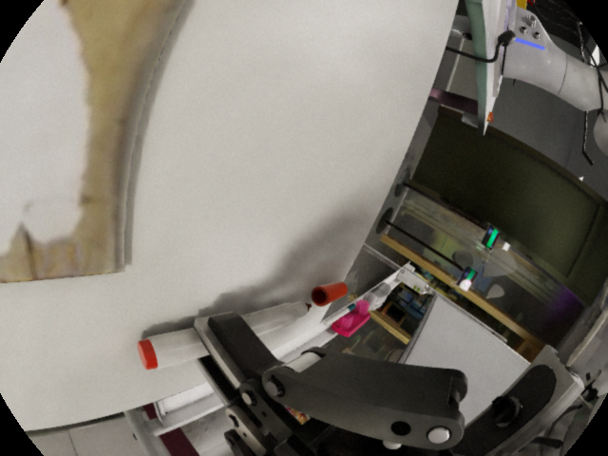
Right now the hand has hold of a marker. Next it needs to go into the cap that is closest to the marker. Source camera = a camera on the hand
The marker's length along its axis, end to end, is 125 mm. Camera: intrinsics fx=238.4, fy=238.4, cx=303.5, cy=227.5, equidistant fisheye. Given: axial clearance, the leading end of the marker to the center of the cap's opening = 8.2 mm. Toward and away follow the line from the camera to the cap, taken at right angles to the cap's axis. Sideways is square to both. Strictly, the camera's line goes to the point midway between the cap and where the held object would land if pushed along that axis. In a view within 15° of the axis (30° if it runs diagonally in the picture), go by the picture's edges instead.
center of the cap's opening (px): (319, 296)
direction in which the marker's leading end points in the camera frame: [0.59, 0.04, 0.80]
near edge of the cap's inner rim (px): (325, 294)
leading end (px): (311, 305)

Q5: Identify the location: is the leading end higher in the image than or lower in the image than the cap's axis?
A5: lower

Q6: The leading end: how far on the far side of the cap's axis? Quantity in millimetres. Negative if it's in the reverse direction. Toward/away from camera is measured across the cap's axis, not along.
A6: 4.1

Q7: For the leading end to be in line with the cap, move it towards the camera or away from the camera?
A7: towards
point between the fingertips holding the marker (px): (212, 330)
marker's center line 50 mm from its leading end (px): (264, 322)
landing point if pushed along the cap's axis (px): (317, 302)
